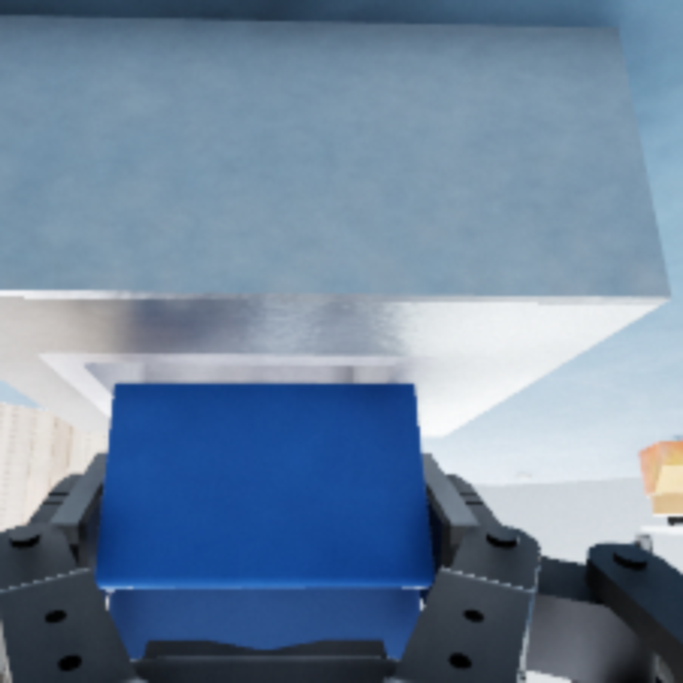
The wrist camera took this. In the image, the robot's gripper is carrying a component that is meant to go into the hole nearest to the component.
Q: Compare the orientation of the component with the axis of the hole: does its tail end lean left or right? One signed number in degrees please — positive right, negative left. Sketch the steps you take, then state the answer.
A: Leading end at (264, 424)
50 mm back along its center line: (264, 644)
If it were straight, that would be at (262, 642)
The difference has a component of 1.5 px right
At about 4.47 px/mm, that's 1.5 / 4.47 = 0.3 mm
Its tail end leans asin(0.3 / 50) = 0° that way
=> 0
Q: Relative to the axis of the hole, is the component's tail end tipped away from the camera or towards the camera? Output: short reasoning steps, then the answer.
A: If it were straight, the component would be seen about 80° from end-on
It's seen about 74° from end-on
Its tail end leans 80 - 74 = 6° towards the camera, so its leading end points away from the camera
=> towards
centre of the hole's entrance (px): (244, 399)
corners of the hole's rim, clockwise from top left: (80, 362), (399, 365), (354, 424), (138, 422)
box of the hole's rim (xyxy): [80, 362, 399, 424]
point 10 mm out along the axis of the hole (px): (243, 439)
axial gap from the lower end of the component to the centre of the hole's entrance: 5.5 mm
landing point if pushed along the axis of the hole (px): (264, 402)
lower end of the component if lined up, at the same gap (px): (244, 421)
